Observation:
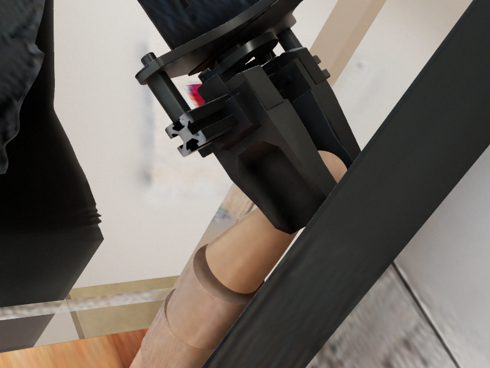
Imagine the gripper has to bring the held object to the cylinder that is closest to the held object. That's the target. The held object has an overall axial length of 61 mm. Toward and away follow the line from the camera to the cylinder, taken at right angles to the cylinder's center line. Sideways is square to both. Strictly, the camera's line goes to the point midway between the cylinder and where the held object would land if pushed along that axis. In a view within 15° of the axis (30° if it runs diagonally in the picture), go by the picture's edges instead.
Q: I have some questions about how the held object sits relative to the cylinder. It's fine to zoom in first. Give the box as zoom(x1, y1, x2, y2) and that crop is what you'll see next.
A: zoom(140, 90, 380, 330)
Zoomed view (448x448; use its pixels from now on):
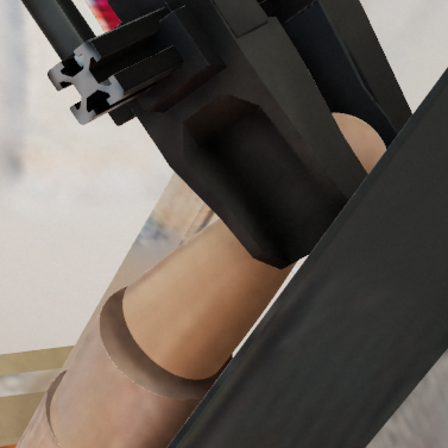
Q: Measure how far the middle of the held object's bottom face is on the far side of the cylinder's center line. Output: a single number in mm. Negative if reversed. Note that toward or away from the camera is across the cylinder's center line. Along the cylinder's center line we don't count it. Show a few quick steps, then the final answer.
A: Bottom at (172, 328), cylinder at (166, 339)
Gap along the axis ≈ 3.4 mm
Pushed straight on, it lands at (166, 338)
Its miss has a component of 0.6 px to the far side
Scale that way ≈ 3.61 px/mm
Offset = 0.6 / 3.61 = 0.2 mm
Final answer: 0.2
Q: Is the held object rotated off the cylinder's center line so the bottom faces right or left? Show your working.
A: Bottom at (172, 328)
50 mm back along its center line: (330, 171)
If it were straight, that would be at (278, 157)
The difference has a component of 53.0 px right
At about 5.61 px/mm, that's 53.0 / 5.61 = 9.4 mm
Its tail end leans asin(9.4 / 50) = 11° that way, so its bottom points left
Final answer: Left
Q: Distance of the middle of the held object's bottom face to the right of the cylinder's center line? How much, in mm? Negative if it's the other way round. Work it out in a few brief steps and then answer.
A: Bottom at (172, 328), cylinder at (166, 339)
Gap along the axis ≈ 3.4 mm
Pushed straight on, it lands at (166, 338)
Its miss has a component of 0.7 px left
Scale that way ≈ 5.05 px/mm
Offset = 0.7 / 5.05 = 0.1 mm
Final answer: -0.1
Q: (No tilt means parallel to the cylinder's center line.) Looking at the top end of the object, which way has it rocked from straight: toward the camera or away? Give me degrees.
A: Away from the camera, 7°
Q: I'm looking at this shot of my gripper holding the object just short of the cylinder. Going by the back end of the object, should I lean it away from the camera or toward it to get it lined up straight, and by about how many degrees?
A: Toward the camera, 7°
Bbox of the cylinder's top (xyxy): [98, 283, 233, 400]
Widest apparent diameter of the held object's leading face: 123 px
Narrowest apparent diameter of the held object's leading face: 74 px
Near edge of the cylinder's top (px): (138, 385)
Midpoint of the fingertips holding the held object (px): (355, 213)
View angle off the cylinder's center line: 45°
